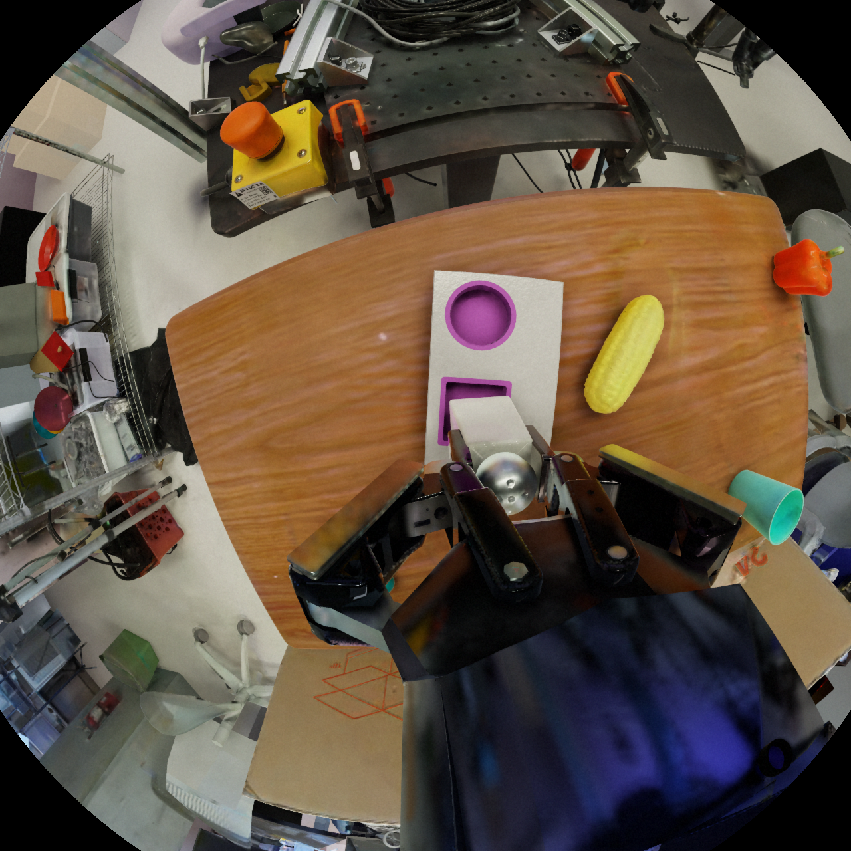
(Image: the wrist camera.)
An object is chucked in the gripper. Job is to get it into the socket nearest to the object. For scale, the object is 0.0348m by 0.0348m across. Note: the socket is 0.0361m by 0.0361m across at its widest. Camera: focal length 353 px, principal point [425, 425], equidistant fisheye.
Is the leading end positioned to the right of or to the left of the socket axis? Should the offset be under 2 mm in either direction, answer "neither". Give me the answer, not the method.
right
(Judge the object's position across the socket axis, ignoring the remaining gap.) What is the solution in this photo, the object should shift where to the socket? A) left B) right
A
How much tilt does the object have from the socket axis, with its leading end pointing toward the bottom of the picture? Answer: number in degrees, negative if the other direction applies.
-9
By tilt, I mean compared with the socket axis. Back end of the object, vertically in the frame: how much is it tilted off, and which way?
9°, down
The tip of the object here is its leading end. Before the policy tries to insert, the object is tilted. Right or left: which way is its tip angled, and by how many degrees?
Left, 5 degrees
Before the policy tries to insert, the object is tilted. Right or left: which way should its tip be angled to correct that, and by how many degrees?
Right, 5 degrees
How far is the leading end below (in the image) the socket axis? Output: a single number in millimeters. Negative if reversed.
5.7
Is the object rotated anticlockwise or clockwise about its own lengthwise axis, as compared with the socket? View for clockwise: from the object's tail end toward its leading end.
anticlockwise
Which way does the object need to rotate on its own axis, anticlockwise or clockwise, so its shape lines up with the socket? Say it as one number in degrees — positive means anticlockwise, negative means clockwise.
-7
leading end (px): [480, 425]
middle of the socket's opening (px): [474, 413]
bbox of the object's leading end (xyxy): [449, 395, 509, 455]
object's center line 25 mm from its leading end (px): [487, 443]
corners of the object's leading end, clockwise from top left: [449, 399], [509, 395], [508, 450], [452, 455]
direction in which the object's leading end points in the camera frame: [-0.01, -0.36, 0.93]
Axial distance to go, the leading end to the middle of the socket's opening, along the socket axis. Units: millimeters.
Unclear from nearly end-on: roughly 0 to 16 mm. A side view would settle it.
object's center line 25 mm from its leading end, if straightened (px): [484, 436]
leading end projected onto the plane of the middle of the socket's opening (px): [479, 423]
